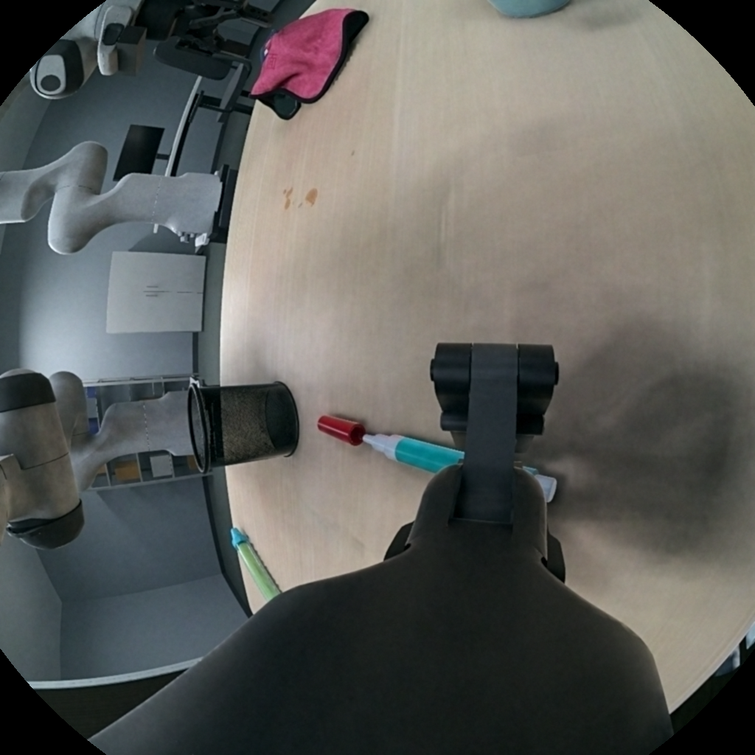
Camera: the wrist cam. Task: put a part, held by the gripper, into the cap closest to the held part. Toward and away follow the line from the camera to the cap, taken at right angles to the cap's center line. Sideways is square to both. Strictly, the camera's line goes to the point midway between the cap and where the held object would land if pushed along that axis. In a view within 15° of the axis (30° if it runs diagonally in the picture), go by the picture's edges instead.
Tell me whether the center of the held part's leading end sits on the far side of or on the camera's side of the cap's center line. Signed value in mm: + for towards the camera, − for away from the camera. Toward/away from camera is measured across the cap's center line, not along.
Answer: -1.9
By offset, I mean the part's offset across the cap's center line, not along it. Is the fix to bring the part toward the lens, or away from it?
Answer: Toward the lens, 1.9 mm.
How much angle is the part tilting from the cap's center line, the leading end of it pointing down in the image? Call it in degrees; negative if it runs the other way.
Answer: 0
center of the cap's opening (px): [357, 434]
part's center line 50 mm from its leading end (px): [411, 452]
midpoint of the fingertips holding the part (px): [489, 477]
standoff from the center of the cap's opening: 0.1 mm
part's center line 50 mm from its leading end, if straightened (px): [411, 452]
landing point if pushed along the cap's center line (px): [359, 435]
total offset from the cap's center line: 2.0 mm
